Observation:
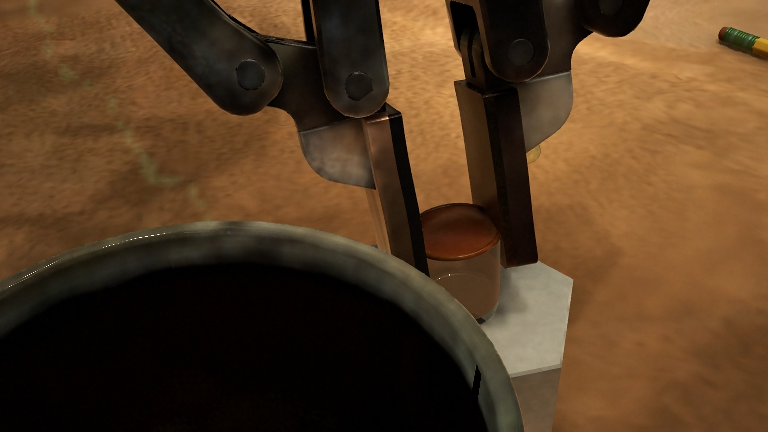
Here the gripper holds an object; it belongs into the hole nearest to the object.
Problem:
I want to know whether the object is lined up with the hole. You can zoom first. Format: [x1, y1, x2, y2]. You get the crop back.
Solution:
[370, 190, 560, 380]
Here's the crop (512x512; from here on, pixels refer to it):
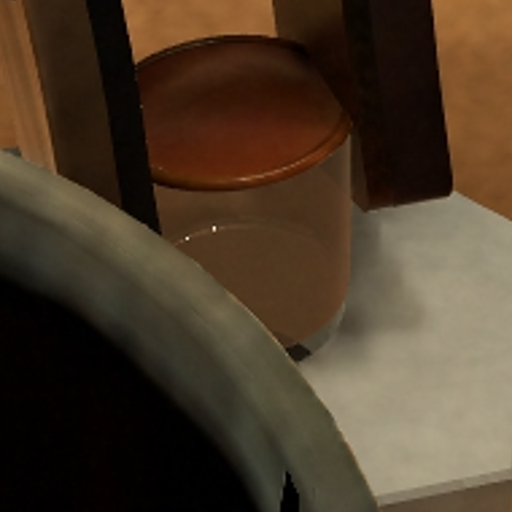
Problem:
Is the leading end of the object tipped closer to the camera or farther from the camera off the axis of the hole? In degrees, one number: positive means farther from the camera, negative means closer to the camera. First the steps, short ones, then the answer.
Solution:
Leading end at x=239, y=290
10 mm back along its center line: x=231, y=193
If it were straight, that would be at x=244, y=194
The difference has a component of 0.9 px farther from the camera
At about 7.66 px/mm, that's 0.9 / 7.66 = 0.1 mm
Its rear end leans asin(0.1 / 10) = 1° that way, so its leading end points closer to the camera
So: -1
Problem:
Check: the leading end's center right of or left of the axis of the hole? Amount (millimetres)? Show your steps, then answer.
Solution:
Leading end at x=239, y=290, hole at x=226, y=295
Gap along the axis ≈ 2.3 mm
Pushed straight in, it lands at x=238, y=311
Its miss has a component of 13.4 px right
Scale that way ≈ 12.04 px/mm
Offset = 13.4 / 12.04 = 1.1 mm
So: 1.1 mm right
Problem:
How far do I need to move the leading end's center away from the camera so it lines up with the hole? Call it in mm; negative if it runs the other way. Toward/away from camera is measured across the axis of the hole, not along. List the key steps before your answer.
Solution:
Leading end at x=239, y=290, hole at x=226, y=295
Gap along the axis ≈ 2.3 mm
Pushed straight in, it lands at x=238, y=311
Its miss has a component of 15.8 px closer to the camera
Scale that way ≈ 7.83 px/mm
Offset = 15.8 / 7.83 = 2.0 mm
So: 2.0
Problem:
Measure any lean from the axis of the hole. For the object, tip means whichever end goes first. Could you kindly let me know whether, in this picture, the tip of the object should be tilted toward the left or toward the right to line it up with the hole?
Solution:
The tip should be tilted toward the left.
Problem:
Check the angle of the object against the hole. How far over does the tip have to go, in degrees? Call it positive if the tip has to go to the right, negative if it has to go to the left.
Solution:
-6°
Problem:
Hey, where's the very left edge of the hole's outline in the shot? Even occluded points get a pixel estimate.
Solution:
x=105, y=287
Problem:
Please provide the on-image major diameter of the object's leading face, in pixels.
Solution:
219
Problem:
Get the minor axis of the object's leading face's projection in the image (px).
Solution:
140
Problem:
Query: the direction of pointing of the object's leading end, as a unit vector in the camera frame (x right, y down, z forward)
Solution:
[0.11, 0.83, 0.55]
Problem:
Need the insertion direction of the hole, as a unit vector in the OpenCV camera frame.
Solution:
[0.01, 0.82, 0.57]
